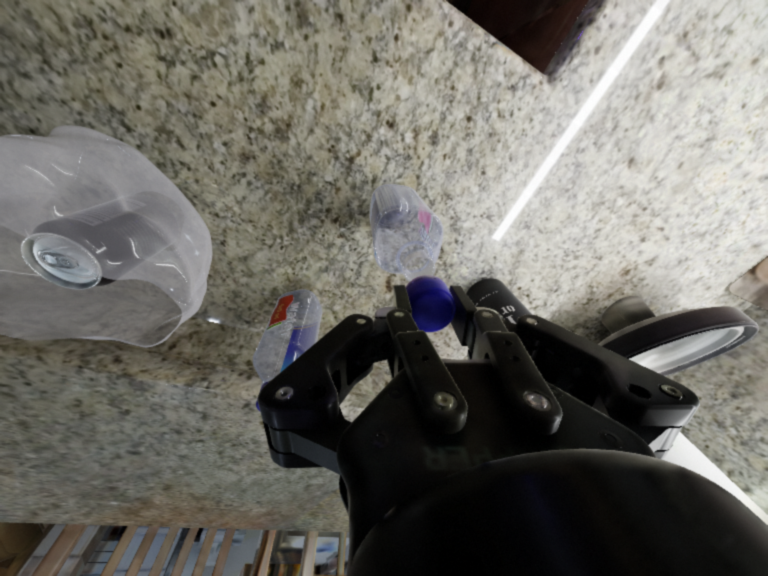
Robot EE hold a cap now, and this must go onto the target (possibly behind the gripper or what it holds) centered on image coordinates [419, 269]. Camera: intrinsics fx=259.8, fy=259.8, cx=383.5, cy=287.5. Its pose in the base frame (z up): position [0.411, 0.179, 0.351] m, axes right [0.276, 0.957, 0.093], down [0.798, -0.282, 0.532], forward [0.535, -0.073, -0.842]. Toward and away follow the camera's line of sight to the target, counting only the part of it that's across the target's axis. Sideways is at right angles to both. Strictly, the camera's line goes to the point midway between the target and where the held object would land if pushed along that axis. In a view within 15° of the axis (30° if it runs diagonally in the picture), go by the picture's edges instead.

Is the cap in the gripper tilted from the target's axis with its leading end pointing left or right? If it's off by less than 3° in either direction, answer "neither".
neither
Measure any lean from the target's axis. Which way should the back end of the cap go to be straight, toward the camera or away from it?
Away from the camera, by 9°.
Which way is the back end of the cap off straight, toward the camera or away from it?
Toward the camera, by 9°.
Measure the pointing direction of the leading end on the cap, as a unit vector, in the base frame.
[0.16, 0.04, -0.99]
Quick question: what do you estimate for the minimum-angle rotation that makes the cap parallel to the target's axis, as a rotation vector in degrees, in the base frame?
[-2, 9, 0]
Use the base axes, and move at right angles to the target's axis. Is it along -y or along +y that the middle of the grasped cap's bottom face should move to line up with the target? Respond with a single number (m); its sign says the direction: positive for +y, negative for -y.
+0.003
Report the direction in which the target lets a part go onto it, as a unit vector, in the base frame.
[0.00, 0.00, -1.00]
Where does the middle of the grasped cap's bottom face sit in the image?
(425, 296)
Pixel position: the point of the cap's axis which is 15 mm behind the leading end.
(429, 307)
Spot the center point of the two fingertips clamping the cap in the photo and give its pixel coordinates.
(425, 299)
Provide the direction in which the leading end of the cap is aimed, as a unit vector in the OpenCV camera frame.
[-0.01, -0.41, 0.91]
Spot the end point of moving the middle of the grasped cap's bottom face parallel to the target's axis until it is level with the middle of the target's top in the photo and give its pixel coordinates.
(415, 271)
